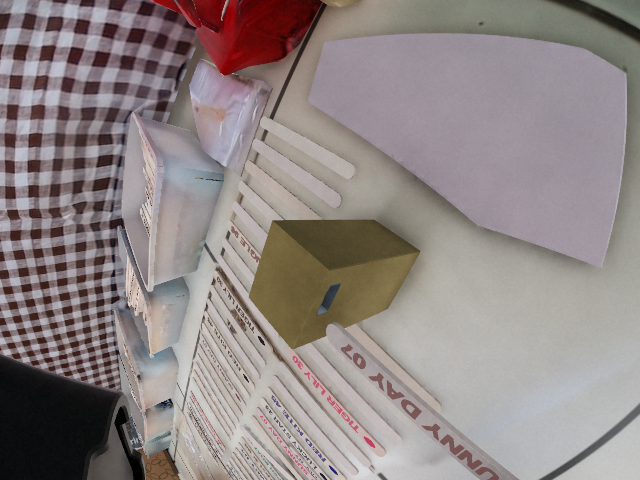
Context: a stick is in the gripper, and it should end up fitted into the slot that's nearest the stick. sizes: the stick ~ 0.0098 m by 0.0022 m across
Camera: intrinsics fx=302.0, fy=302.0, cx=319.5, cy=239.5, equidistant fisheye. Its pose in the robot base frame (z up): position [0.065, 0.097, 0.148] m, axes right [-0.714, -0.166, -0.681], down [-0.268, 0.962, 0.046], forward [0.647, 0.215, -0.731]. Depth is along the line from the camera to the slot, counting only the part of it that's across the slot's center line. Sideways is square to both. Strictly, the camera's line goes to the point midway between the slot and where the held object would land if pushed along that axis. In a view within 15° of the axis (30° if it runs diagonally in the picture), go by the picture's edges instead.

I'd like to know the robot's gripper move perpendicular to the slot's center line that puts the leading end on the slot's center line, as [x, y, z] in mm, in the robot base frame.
[-1.8, -6.4, -3.5]

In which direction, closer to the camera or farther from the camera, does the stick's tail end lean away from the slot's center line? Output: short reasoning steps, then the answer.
If it were straight, the stick would be seen about 68° from end-on
It's seen about 64° from end-on
Its tail end leans 68 - 64 = 4° closer to the camera, so its leading end points farther from the camera
So: closer

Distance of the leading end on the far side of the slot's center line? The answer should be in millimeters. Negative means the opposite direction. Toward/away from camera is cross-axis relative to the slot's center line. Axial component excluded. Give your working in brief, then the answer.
Leading end at [328, 327], slot at [328, 299]
Gap along the axis ≈ 7.2 mm
Pushed straight in, it lands at [315, 314]
Its miss has a component of 1.6 px farther from the camera
Scale that way ≈ 1.15 px/mm
Offset = 1.6 / 1.15 = 1.4 mm
So: 1.4

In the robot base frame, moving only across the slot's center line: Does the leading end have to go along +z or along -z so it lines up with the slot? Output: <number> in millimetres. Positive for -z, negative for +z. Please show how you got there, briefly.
Move right ≈ 7.4 mm, along [-0.21, -0.75, -0.62]
Move farther from the camera ≈ -1.4 mm, along [0.17, 0.60, -0.78]
z: 7.4 × -0.62 + -1.4 × -0.78 = -3.5 mm
So: 3.5

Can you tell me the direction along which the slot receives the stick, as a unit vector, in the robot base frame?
[0.96, -0.27, 0.00]

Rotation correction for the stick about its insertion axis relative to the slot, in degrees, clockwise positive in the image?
+12

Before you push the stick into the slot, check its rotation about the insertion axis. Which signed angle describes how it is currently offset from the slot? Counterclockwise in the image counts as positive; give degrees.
+12°

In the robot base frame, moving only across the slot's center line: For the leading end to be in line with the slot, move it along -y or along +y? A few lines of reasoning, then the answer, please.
Move right ≈ 7.4 mm, along [-0.21, -0.75, -0.62]
Move farther from the camera ≈ -1.4 mm, along [0.17, 0.60, -0.78]
y: 7.4 × -0.75 + -1.4 × 0.6 = -6.4 mm
So: -y

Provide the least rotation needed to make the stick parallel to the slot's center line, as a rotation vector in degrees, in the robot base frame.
[-1, -3, -3]
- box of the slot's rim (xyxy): [316, 283, 340, 315]
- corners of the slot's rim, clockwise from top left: [329, 286], [340, 283], [327, 311], [316, 315]
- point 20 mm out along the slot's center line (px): [366, 334]
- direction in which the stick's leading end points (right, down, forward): [-0.62, -0.48, 0.62]
